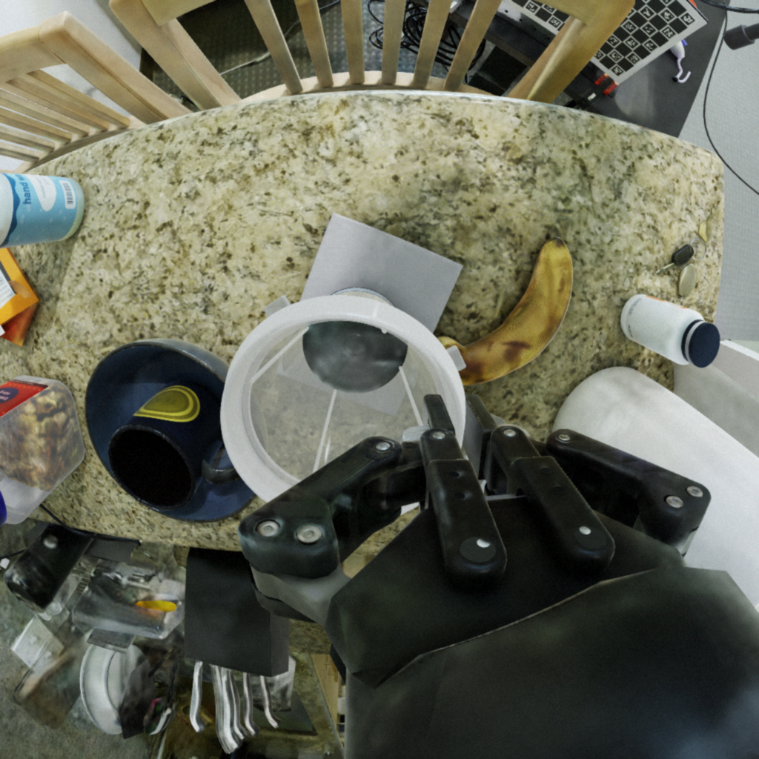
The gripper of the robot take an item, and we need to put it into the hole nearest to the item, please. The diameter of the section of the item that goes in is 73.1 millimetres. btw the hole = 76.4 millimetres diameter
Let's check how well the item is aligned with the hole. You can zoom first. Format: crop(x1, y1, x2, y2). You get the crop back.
crop(220, 250, 470, 500)
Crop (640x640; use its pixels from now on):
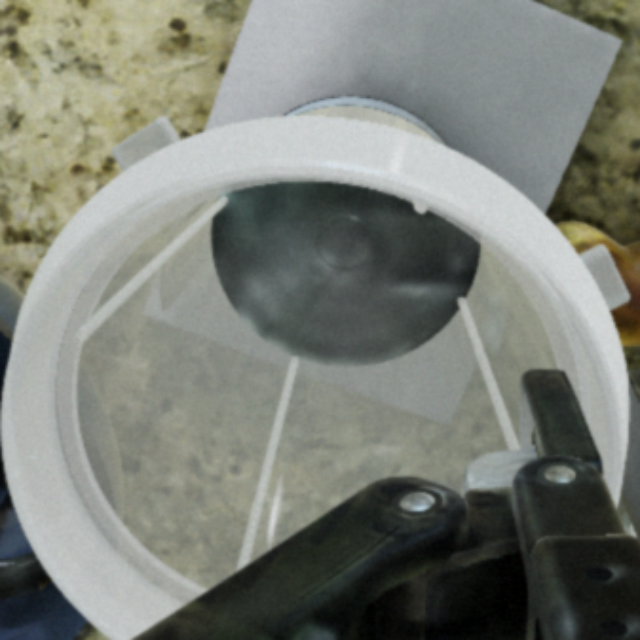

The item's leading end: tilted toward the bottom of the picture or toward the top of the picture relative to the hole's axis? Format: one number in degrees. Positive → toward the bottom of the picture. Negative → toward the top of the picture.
-1

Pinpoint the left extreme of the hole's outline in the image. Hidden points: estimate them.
[230, 216]

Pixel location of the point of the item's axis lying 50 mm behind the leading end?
[342, 262]

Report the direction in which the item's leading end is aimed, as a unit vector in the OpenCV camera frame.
[-0.01, -0.37, 0.93]

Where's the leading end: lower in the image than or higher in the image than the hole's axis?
higher

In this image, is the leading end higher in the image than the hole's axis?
yes

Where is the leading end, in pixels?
[350, 212]

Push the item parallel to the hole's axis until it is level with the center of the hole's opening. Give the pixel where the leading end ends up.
[352, 200]

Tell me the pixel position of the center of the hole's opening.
[349, 214]

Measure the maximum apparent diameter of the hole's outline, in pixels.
240 px

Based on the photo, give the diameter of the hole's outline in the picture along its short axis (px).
230 px

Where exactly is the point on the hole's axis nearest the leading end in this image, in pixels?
[347, 227]

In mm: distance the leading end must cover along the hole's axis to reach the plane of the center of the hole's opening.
Hard to tell when looking along the axis: probably 7 to 40 mm. A side view would help.

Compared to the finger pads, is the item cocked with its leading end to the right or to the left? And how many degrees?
0 degrees

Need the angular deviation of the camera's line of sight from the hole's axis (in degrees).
14 degrees

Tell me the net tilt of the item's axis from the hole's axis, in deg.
1 degree
